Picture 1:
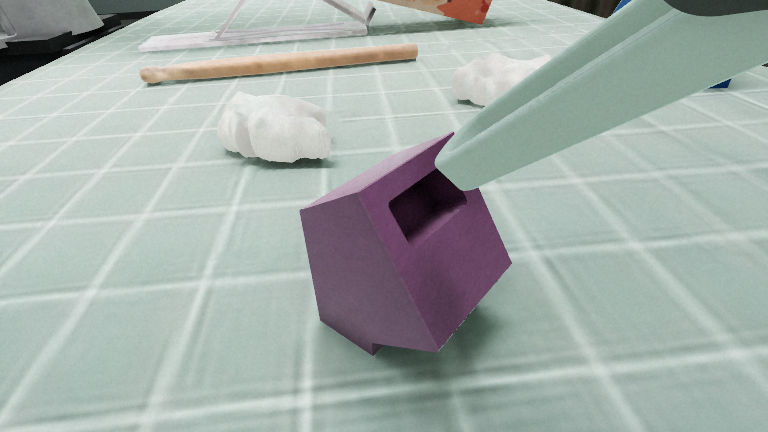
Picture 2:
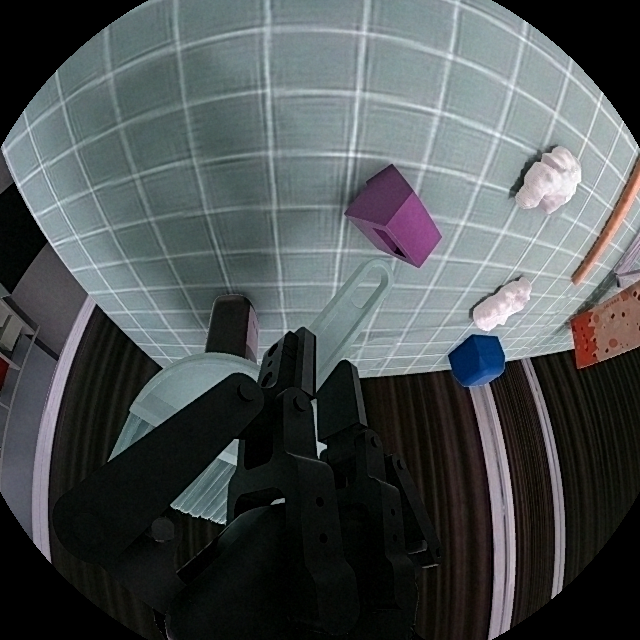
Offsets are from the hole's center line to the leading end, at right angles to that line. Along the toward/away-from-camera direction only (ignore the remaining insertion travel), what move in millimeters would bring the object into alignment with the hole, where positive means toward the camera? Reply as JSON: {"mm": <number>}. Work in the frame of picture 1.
{"mm": -2}

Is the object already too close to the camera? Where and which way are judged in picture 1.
Yes

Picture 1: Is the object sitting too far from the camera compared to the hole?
No

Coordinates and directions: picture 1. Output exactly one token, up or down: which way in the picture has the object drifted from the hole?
up

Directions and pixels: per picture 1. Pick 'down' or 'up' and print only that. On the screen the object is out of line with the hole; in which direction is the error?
up

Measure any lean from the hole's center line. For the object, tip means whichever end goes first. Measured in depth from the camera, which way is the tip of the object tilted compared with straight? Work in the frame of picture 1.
Away from the camera

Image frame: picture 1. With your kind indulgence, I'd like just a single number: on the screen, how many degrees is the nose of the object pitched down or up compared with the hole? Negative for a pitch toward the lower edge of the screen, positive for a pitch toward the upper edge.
-8°

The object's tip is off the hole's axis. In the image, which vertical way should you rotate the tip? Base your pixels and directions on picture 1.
Up

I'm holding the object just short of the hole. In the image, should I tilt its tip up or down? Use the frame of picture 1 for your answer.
Up

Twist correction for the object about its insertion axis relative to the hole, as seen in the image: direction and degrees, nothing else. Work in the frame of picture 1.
clockwise 14°

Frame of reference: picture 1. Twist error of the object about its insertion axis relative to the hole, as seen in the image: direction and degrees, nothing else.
counterclockwise 14°
